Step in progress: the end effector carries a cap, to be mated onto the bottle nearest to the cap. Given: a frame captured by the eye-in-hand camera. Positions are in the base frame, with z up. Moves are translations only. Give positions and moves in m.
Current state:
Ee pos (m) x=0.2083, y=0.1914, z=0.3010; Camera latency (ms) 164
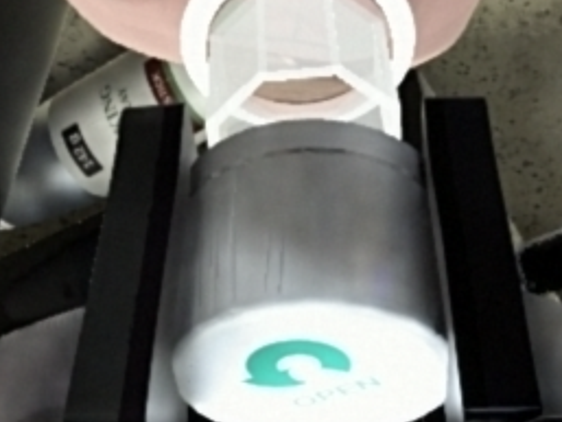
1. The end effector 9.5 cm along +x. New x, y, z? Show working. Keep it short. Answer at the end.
Now at x=0.2083, y=0.1914, z=0.3010
Move by x=0.0950, y=0.0000, z=0.0000
x: 0.2083 + 0.0950 = 0.3033
y: 0.1914 + 0.0000 = 0.1914
z: 0.3010 + 0.0000 = 0.3010
=> x=0.3033, y=0.1914, z=0.3010
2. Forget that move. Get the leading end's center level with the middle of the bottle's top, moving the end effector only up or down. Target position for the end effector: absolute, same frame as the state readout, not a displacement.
x=0.2083, y=0.1914, z=0.2958
